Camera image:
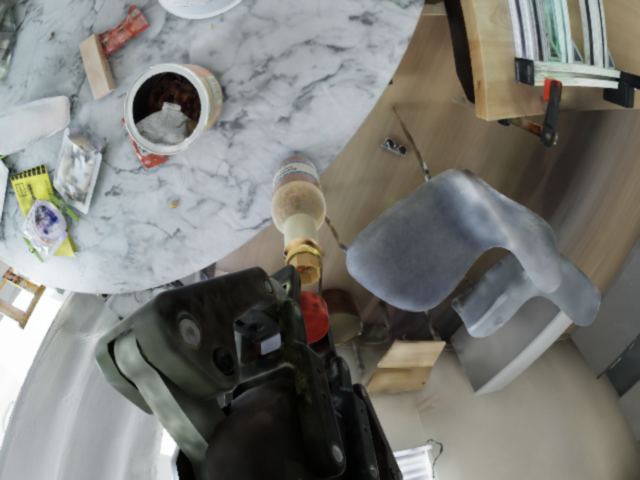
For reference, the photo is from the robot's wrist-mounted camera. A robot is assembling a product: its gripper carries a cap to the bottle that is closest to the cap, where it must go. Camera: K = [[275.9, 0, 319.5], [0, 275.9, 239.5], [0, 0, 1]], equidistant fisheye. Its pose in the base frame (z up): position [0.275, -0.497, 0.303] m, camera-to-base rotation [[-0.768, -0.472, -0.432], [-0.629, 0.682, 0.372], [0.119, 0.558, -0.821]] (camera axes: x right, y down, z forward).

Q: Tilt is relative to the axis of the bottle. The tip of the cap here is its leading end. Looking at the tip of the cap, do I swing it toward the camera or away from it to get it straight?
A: Toward

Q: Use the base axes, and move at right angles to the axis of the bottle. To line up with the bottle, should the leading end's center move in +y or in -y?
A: +y

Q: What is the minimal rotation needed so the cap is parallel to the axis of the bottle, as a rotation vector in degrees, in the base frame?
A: [-7, -6, 0]

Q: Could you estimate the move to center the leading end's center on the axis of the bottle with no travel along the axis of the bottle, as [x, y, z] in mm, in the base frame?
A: [-6.9, 2.5, 0.0]

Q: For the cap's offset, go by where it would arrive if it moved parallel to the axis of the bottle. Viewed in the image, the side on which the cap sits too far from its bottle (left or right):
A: Left

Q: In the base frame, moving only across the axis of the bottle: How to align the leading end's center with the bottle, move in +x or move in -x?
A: -x

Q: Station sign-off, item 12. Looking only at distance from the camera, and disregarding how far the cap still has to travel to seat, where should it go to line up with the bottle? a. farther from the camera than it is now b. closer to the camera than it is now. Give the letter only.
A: a

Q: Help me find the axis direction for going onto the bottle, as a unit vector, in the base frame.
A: [0.00, 0.00, -1.00]

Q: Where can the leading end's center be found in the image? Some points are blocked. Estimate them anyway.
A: (303,309)

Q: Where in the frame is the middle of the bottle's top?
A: (305,274)

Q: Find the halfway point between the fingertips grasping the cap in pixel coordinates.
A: (295,296)

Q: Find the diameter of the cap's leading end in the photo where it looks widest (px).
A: 48

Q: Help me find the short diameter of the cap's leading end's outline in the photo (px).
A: 36

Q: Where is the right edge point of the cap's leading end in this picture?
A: (326,307)

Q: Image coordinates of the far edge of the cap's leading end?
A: (305,327)

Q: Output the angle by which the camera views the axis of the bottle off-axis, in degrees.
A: 41

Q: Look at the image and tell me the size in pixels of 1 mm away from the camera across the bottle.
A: 1.2

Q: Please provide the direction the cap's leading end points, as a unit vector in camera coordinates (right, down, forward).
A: [-0.11, -0.42, 0.90]

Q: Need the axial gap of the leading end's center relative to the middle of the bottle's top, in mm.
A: 34.4

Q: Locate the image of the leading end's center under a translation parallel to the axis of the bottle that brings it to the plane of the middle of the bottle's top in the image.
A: (298,267)
